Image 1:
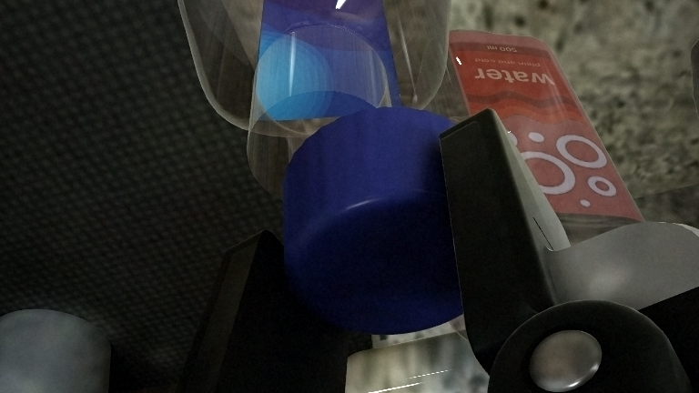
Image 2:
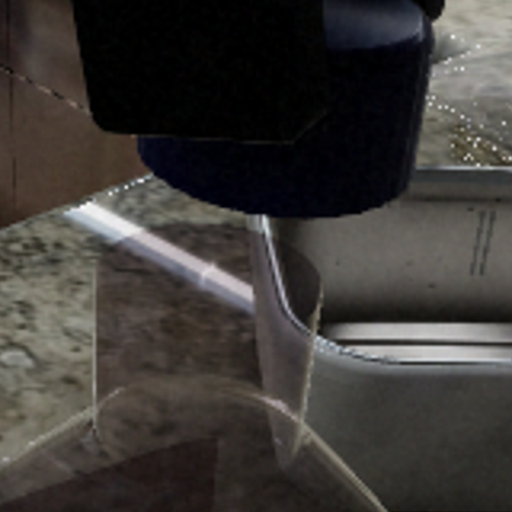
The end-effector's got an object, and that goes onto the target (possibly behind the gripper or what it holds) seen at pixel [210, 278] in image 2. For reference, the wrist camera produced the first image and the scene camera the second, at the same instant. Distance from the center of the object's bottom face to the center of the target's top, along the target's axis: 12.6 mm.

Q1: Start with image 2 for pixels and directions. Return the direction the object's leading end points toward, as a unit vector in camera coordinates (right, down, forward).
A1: [-0.11, 0.80, 0.58]
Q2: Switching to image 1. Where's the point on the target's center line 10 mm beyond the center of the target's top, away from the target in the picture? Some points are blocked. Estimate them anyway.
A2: [324, 194]
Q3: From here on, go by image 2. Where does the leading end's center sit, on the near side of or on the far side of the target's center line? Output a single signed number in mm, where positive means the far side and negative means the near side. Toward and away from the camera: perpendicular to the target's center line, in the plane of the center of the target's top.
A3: 7.5
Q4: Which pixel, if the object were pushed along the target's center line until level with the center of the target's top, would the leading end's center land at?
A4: [265, 249]
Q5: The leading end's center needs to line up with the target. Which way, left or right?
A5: Left
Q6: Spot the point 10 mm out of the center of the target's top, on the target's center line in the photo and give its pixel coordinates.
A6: [215, 198]
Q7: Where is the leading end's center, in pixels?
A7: [275, 151]
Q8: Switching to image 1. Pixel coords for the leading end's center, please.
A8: [384, 190]
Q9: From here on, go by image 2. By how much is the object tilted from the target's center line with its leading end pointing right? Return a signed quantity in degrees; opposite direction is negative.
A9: -0.9
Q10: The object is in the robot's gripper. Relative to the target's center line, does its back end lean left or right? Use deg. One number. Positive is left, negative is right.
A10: -0.9
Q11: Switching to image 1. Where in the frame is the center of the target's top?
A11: [323, 154]
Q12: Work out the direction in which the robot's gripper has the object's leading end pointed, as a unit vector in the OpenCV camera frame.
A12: [-0.06, -0.69, 0.72]
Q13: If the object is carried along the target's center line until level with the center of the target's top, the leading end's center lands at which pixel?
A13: [377, 138]
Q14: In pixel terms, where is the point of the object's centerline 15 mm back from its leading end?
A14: [395, 265]
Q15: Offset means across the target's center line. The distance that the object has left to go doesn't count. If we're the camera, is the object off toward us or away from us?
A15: toward us
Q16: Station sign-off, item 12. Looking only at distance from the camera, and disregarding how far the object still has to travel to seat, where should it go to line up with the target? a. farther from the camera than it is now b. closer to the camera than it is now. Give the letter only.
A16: a
